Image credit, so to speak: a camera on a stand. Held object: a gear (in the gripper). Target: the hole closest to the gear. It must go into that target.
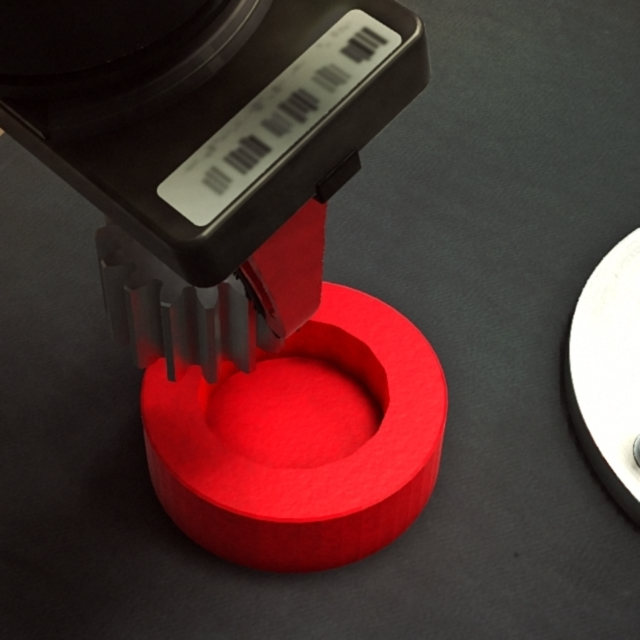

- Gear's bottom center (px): (202, 309)
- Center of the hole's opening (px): (294, 390)
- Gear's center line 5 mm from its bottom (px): (201, 295)
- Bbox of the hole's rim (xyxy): [198, 318, 388, 469]
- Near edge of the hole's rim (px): (299, 469)
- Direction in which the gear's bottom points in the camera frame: [-0.03, 0.65, 0.76]
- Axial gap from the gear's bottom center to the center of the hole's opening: 27.0 mm
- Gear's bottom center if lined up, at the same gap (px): (294, 315)
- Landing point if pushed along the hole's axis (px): (207, 385)
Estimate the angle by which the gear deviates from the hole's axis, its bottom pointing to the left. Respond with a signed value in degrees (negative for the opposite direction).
0.6
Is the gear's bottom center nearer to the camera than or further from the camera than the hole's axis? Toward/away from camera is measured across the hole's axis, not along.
Further
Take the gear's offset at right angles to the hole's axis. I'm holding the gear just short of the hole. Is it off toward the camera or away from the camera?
It's off away from the camera.
